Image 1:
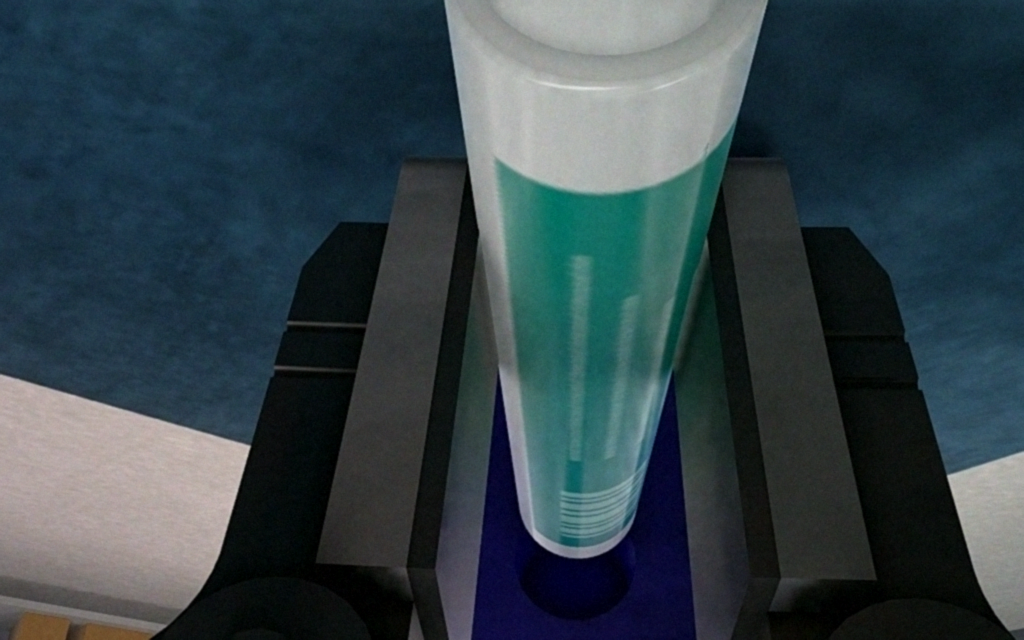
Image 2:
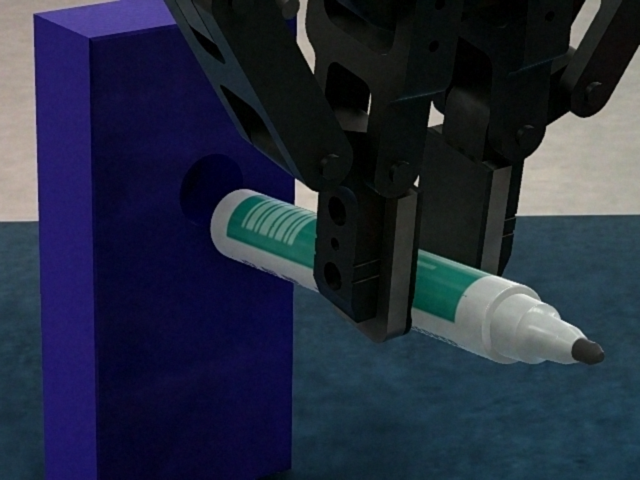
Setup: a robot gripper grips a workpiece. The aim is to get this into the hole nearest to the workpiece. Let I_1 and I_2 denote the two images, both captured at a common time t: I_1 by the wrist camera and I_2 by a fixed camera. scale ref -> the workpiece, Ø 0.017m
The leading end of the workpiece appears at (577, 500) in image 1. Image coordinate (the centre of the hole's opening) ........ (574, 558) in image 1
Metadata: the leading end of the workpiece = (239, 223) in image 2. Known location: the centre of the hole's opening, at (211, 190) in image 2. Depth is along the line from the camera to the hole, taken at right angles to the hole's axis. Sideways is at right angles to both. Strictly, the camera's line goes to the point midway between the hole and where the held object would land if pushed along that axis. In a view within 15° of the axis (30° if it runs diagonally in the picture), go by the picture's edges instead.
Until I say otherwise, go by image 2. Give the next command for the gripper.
Tilt the workpiece's back end 3.8° toward the bottom of the picture and 3.3° further from the camera, pivoting on its leading end. Move the workpiece 4 mm toward the top of the picture and 3 mm nearer to the camera. Then push it straight in.
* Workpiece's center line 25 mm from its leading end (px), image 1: (580, 446)
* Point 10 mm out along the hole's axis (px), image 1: (575, 537)
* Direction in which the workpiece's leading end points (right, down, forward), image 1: [0.05, 0.43, 0.90]
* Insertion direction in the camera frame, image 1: [0.05, 0.50, 0.86]
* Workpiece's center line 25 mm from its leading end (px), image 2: (297, 245)
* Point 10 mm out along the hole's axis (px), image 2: (234, 201)
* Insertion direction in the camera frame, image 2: [-0.58, -0.29, 0.76]
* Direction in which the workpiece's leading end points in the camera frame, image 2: [-0.57, -0.21, 0.80]
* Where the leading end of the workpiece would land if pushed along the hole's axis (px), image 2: (212, 209)
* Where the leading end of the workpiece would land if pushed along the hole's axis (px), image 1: (576, 527)
